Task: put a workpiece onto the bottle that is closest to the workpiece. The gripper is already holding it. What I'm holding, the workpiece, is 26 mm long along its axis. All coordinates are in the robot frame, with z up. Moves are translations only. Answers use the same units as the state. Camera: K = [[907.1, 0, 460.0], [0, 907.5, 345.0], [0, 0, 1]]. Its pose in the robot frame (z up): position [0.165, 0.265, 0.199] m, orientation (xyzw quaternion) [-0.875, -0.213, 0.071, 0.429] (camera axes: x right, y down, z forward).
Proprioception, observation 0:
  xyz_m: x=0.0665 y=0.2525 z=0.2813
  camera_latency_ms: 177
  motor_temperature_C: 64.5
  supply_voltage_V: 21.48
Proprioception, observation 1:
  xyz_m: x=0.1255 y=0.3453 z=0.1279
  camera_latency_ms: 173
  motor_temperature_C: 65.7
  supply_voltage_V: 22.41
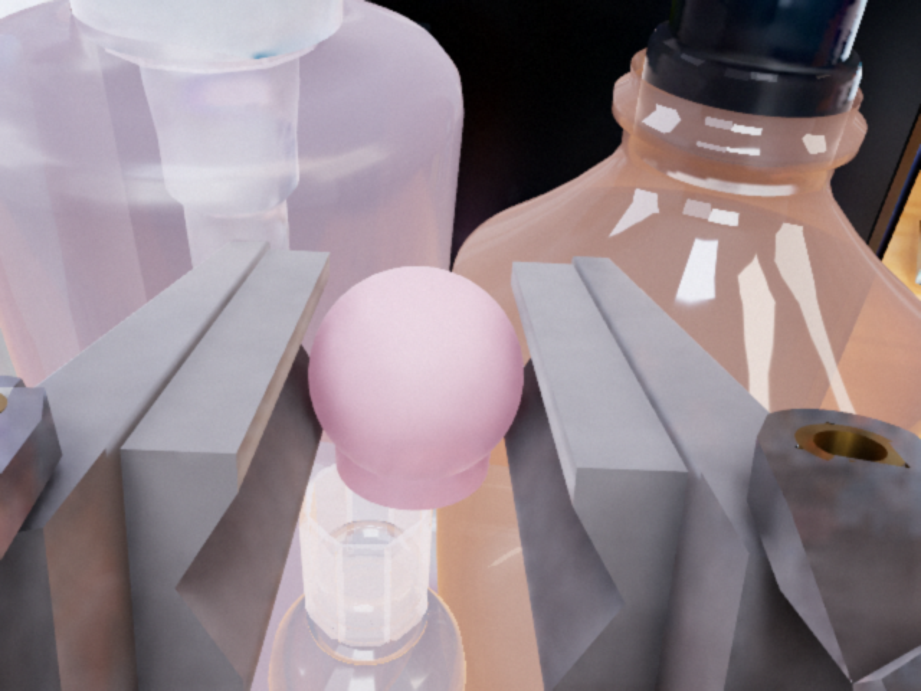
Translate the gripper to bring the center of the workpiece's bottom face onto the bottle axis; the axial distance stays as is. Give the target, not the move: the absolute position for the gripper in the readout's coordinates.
x=0.1190 y=0.3451 z=0.1279
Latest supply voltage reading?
22.41 V
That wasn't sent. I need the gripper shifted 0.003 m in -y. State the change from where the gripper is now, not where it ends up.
x=0.0000 y=-0.0030 z=0.0000
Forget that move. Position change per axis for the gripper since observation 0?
x=0.0590 y=0.0928 z=-0.1534
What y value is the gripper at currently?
0.3453
